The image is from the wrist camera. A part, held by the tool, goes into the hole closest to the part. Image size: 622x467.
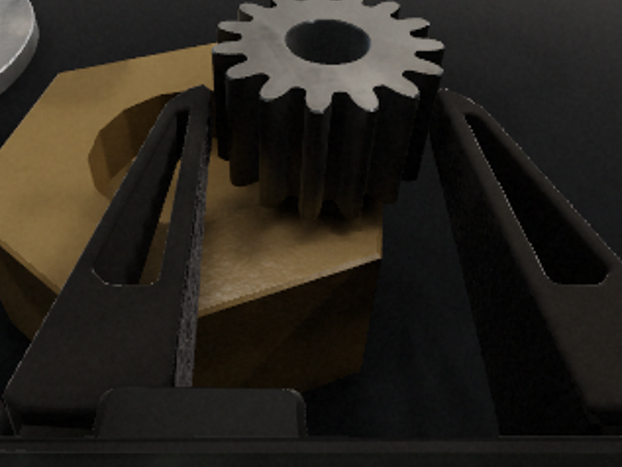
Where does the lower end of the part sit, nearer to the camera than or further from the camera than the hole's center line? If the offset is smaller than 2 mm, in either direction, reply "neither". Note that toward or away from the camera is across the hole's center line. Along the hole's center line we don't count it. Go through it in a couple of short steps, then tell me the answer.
Leading end at (318, 146), hole at (191, 147)
Gap along the axis ≈ 4.7 mm
Pushed straight in, it lands at (317, 163)
Its miss has a component of 18.8 px nearer to the camera
Scale that way ≈ 3.04 px/mm
Offset = 18.8 / 3.04 = 6.2 mm
Final answer: nearer

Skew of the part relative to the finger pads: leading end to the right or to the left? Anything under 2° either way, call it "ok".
ok

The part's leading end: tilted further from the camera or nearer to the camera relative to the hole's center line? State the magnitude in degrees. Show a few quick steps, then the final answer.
If it were straight, the part would be seen about 50° from end-on
It's seen about 49° from end-on
Its top leans 50 - 49 = 1° nearer to the camera, so its leading end points further from the camera
Final answer: 1° further

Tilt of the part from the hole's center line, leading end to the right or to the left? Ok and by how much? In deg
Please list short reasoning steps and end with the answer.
Leading end at (318, 146)
20 mm back along its center line: (325, 65)
If it were straight, that would be at (324, 64)
The difference has a component of 1.3 px to the right
At about 5.34 px/mm, that's 1.3 / 5.34 = 0.2 mm
Its top leans asin(0.2 / 20) = 1° that way, so its leading end points to the left
Final answer: 1° left

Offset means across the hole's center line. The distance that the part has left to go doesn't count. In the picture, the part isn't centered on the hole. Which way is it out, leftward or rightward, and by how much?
Rightward, 27.1 mm

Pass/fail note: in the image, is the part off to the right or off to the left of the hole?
Off to the right
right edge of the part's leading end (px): (418, 144)
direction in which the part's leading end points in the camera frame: [-0.02, 0.75, 0.66]
